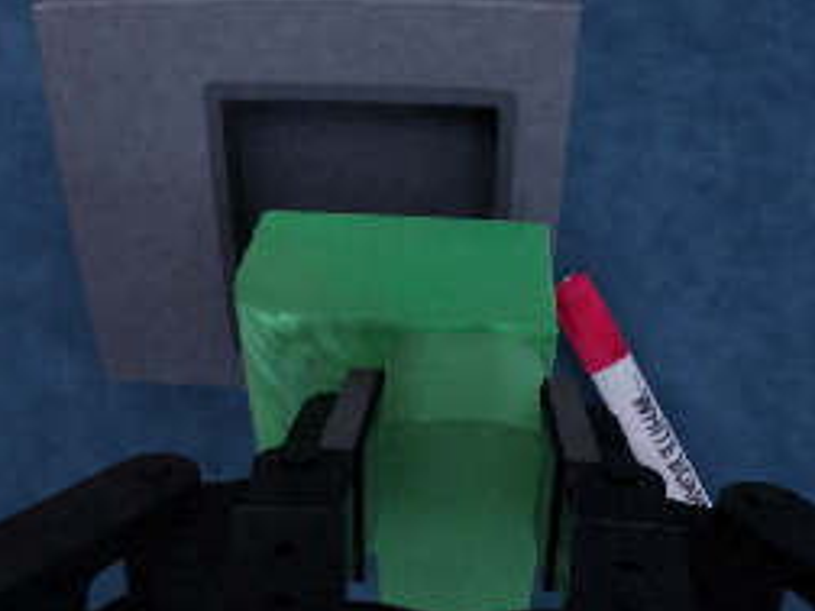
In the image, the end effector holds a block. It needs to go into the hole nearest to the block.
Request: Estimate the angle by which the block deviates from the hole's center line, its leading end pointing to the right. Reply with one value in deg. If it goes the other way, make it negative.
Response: 1
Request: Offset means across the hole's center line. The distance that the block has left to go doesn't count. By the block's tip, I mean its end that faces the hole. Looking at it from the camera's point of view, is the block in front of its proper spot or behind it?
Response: behind
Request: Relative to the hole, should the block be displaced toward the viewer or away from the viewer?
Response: Toward the viewer
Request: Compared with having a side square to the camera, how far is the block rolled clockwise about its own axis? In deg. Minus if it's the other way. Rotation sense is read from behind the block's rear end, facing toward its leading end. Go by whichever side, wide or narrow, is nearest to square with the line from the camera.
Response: -6
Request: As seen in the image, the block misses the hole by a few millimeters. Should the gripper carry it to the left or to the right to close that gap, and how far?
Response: To the left, 13.9 mm
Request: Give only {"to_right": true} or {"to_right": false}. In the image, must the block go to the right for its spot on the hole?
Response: {"to_right": false}
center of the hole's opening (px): [360, 232]
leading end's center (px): [403, 337]
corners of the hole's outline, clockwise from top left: [219, 99], [500, 106], [484, 349], [245, 340]
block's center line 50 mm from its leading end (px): [383, 503]
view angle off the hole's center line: 31°
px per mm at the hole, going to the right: 4.2
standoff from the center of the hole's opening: 2.18 cm
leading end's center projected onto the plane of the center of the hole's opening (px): [409, 283]
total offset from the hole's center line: 1.85 cm
